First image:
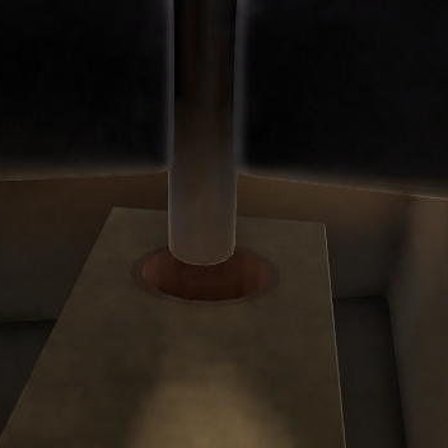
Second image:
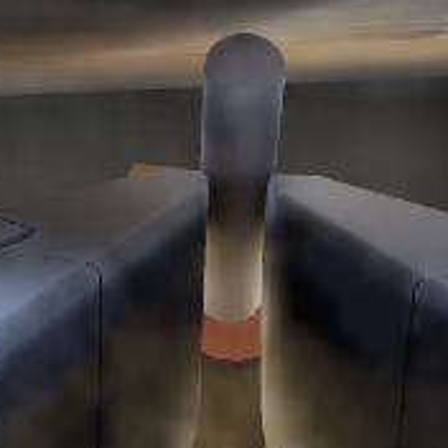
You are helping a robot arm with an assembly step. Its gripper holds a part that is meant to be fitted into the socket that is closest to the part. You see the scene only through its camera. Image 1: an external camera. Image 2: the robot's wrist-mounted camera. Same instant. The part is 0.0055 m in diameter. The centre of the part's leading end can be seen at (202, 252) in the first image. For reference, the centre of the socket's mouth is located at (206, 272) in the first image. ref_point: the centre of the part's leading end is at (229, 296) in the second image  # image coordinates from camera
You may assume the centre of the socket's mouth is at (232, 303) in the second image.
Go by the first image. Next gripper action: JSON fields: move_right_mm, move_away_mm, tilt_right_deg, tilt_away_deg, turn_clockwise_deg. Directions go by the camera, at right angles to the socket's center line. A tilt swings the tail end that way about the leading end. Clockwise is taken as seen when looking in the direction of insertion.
{"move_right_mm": 0.4, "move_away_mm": 0.6, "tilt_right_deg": 1, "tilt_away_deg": 3, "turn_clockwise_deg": 0}
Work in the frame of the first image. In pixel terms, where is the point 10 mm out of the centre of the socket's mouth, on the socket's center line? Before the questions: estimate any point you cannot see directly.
(209, 163)
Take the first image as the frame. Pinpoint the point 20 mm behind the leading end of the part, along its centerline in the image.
(204, 14)
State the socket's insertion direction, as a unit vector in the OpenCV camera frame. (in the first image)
[-0.12, 0.88, 0.46]
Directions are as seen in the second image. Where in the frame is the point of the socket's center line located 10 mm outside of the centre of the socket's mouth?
(239, 239)
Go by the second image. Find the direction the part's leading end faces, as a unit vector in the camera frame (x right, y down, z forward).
[0.02, 0.52, 0.85]
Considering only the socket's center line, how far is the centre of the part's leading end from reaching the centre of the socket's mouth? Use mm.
2.1 mm
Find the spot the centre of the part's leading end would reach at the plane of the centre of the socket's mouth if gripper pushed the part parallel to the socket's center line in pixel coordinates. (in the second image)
(227, 309)
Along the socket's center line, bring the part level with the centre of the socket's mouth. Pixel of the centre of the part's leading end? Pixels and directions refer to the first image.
(201, 274)
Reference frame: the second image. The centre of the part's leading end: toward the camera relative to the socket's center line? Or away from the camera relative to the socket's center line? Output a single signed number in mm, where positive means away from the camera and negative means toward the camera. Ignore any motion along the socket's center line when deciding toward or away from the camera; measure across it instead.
-0.6
